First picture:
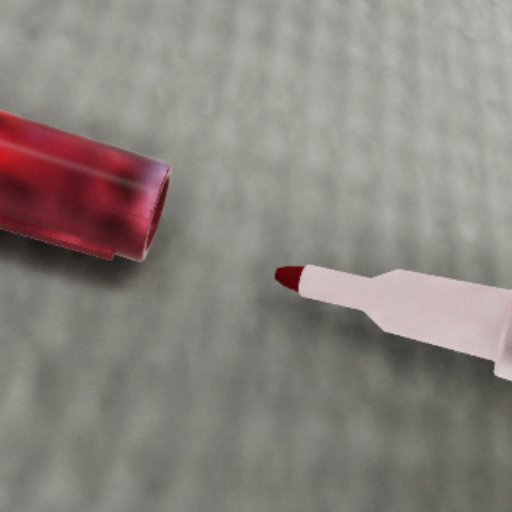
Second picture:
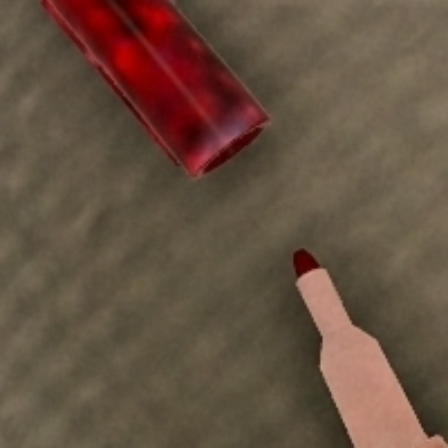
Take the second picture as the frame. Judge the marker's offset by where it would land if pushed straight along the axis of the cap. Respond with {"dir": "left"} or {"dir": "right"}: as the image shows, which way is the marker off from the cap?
{"dir": "left"}

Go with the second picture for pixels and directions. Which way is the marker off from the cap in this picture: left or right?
left

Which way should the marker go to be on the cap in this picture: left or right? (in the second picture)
right

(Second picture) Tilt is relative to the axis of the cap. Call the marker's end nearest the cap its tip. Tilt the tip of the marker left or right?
Left

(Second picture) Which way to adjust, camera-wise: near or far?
Near.

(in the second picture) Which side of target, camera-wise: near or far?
Far.

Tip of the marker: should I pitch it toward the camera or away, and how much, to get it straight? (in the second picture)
Toward, 18°

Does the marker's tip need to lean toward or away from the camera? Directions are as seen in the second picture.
It needs to lean toward the camera.

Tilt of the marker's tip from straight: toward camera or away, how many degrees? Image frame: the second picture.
Away, 18°
